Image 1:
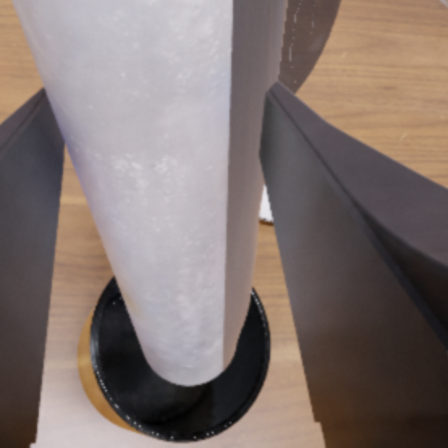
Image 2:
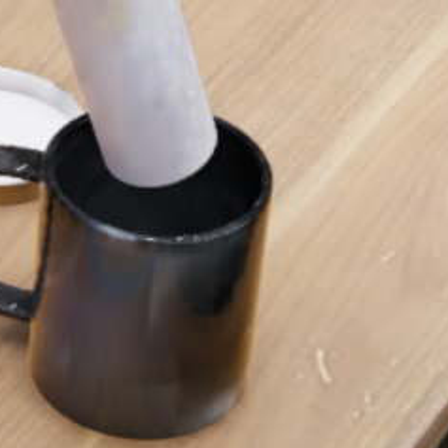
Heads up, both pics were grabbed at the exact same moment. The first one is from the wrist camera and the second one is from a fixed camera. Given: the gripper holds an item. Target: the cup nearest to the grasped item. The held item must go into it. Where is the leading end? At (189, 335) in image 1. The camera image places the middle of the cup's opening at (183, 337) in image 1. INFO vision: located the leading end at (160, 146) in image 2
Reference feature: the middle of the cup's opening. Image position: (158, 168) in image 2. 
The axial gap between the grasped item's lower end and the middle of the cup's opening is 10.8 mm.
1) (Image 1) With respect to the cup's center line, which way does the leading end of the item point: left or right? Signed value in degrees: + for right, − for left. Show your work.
Leading end at (189, 335)
50 mm back along its center line: (184, 298)
If it were straight, that would be at (217, 322)
The difference has a component of 31.0 px left
At about 2.41 px/mm, that's 31.0 / 2.41 = 12.9 mm
Its back end leans asin(12.9 / 50) = 15° that way, so its leading end points right
Final answer: 15
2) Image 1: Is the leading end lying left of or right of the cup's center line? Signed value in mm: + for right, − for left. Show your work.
Leading end at (189, 335), cup at (183, 337)
Gap along the axis ≈ 10.8 mm
Pushed straight in, it lands at (184, 337)
Its miss has a component of 0.3 px right
Scale that way ≈ 1.98 px/mm
Offset = 0.3 / 1.98 = 0.2 mm
Final answer: 0.2
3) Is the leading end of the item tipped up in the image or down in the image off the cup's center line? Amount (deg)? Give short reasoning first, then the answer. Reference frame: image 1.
Leading end at (189, 335)
50 mm back along its center line: (184, 298)
If it were straight, that would be at (217, 322)
The difference has a component of 24.1 px up in the image
At about 2.58 px/mm, that's 24.1 / 2.58 = 9.3 mm
Its back end leans asin(9.3 / 50) = 11° that way, so its leading end points down in the image
Final answer: 11 degrees down
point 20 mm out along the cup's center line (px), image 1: (193, 332)
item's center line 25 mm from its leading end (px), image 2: (146, 101)
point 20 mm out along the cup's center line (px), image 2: (162, 127)
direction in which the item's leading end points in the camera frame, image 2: [0.17, 0.65, 0.74]
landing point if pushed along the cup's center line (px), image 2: (158, 168)
